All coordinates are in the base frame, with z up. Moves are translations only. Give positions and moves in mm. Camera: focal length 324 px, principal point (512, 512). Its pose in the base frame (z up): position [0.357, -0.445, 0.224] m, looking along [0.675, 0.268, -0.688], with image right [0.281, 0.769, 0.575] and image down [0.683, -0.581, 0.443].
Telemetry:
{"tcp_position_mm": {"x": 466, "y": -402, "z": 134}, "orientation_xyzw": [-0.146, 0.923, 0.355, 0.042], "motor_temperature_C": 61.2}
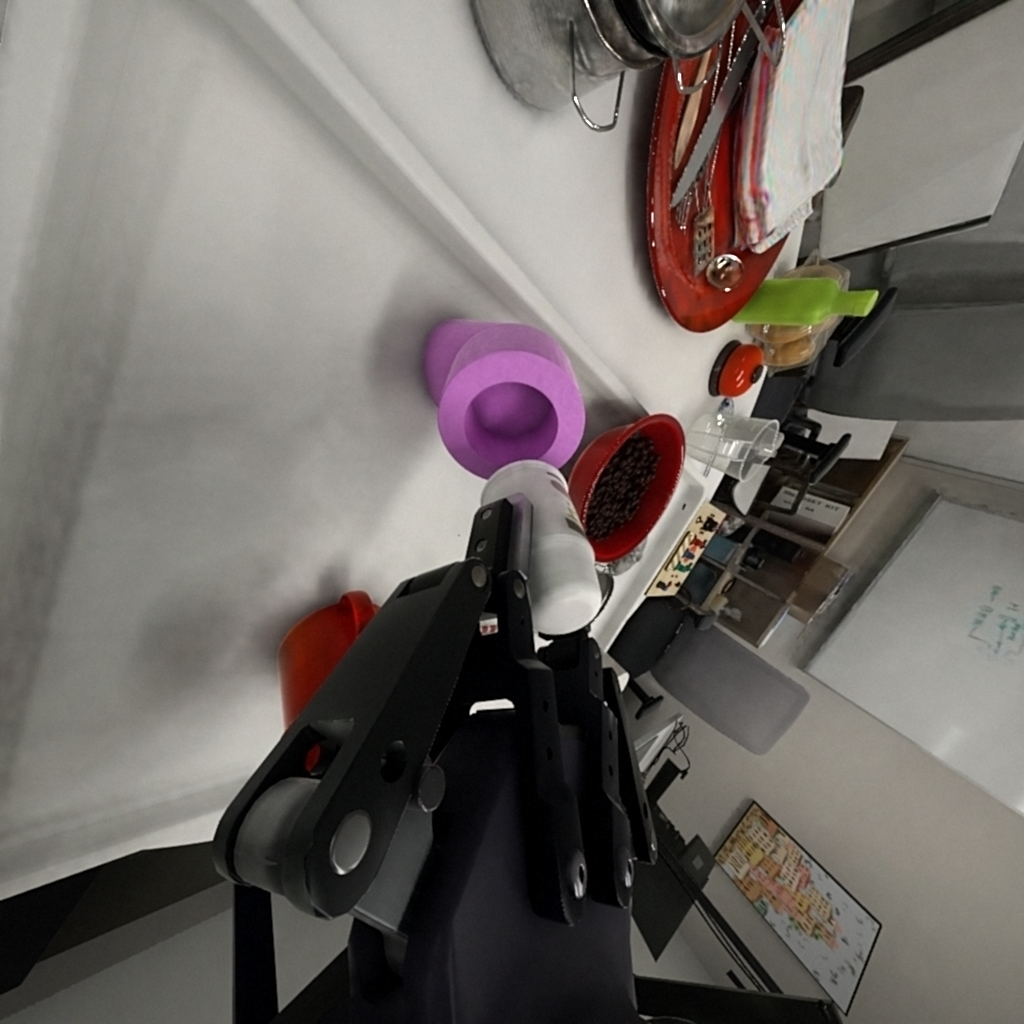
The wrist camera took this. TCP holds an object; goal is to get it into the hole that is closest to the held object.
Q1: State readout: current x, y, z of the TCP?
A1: {"x": 466, "y": -402, "z": 134}

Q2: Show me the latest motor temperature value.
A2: 61.2 C

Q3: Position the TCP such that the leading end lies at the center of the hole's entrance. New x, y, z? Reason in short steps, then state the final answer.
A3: Now at {"x": 466, "y": -402, "z": 134}
Move by {"x": -30, "y": 13, "z": -14}
x: 466 - 30 = 436
y: -402 + 13 = -389
z: 134 - 14 = 120
Final answer: {"x": 436, "y": -389, "z": 120}
